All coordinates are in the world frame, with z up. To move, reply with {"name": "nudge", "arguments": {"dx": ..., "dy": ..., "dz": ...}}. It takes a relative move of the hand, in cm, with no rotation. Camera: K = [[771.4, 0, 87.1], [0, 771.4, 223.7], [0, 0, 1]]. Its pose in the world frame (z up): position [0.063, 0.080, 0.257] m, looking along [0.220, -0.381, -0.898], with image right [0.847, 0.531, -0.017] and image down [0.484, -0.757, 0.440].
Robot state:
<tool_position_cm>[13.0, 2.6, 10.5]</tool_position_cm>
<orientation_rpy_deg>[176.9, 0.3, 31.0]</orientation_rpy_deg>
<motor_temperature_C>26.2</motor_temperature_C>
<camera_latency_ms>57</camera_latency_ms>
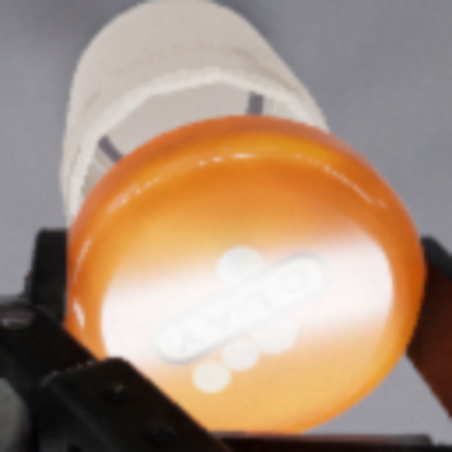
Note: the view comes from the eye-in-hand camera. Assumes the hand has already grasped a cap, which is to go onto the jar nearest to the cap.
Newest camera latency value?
57 ms

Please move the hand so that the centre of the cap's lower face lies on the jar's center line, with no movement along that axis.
{"name": "nudge", "arguments": {"dx": -0.5, "dy": 0.2, "dz": 0.0}}

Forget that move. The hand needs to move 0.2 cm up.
{"name": "nudge", "arguments": {"dx": 0.0, "dy": 0.0, "dz": 0.2}}
